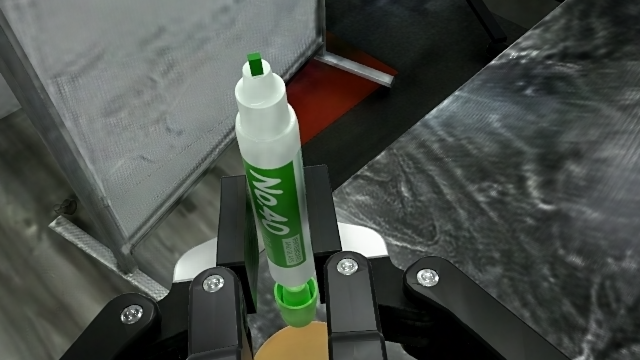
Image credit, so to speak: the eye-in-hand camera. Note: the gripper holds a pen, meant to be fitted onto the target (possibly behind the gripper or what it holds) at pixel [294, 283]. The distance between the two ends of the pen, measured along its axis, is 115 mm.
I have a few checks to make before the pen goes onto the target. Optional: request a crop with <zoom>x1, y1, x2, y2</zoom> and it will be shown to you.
<zoom>230, 210, 340, 320</zoom>
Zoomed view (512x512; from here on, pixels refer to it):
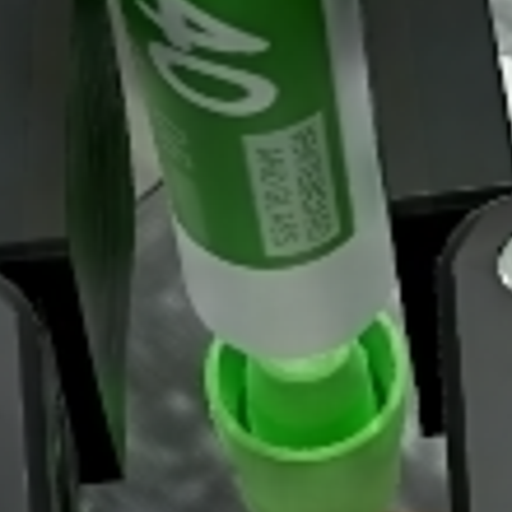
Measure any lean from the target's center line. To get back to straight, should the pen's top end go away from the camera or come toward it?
Away
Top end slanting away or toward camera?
toward
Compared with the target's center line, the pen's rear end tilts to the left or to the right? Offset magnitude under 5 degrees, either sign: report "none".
none
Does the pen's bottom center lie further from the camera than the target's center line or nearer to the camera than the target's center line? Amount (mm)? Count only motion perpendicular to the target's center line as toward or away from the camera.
nearer, 0.6 mm
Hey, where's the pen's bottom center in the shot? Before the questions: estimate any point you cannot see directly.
(291, 263)
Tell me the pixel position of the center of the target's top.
(302, 339)
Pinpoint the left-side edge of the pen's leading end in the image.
(184, 278)
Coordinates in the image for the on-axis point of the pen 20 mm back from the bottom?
(272, 158)
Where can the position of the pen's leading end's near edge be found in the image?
(304, 363)
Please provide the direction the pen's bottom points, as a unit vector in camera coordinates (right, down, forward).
[0.03, 0.54, 0.84]
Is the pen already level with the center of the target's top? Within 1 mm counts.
no
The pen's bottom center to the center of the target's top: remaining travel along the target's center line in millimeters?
15.1 mm
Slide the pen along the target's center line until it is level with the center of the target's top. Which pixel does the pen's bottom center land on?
(301, 346)
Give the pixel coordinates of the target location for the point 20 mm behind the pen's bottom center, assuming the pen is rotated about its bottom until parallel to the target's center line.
(275, 137)
